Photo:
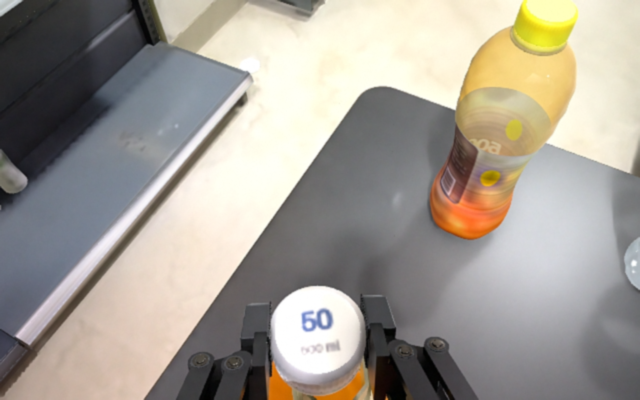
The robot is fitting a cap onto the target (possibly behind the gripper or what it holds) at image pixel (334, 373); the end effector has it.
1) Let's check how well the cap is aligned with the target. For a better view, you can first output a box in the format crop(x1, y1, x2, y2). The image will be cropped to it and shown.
crop(260, 240, 420, 400)
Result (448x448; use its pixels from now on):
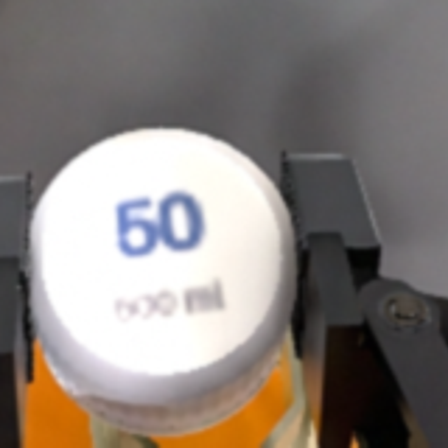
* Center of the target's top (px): (207, 373)
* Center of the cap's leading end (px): (162, 303)
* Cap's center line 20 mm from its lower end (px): (161, 252)
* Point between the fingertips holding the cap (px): (156, 206)
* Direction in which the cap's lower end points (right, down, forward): [0.00, 0.54, 0.84]

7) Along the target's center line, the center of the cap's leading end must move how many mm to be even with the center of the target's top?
Unclear when looking along the axis: probably 0 to 14 mm. A look from the side would settle it.
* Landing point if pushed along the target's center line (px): (163, 330)

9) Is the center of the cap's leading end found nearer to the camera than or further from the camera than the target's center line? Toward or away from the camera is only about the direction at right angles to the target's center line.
Further

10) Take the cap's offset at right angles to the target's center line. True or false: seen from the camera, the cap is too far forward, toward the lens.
False

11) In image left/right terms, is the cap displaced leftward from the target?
Yes

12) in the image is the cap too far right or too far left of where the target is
too far left
